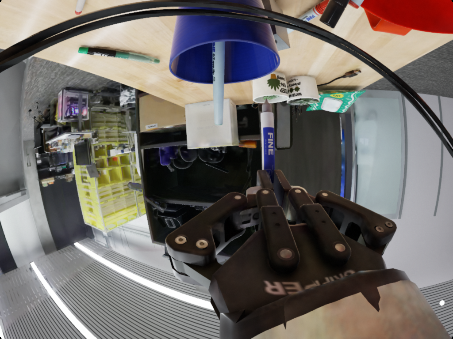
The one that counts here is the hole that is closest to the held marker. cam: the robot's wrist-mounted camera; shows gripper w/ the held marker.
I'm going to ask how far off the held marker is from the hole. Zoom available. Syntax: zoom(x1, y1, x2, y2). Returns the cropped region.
zoom(190, 0, 360, 170)
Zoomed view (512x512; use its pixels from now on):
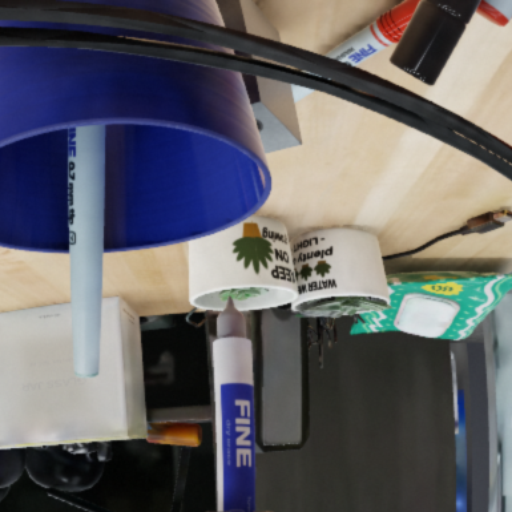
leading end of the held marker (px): (229,296)
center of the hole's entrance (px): (239,127)
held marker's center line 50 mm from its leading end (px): (235,458)
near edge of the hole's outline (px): (238,117)
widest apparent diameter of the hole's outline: 42 px
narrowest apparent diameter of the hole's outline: 20 px
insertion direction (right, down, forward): [-0.07, -0.99, -0.12]
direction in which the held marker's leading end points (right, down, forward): [0.00, -1.00, 0.00]
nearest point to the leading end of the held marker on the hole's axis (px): (260,294)
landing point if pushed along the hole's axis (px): (210,129)
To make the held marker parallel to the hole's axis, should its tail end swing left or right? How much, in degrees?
right, 2°
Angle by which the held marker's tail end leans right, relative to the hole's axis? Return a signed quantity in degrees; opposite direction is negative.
-2
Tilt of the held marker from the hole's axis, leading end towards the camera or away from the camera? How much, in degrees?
away, 8°
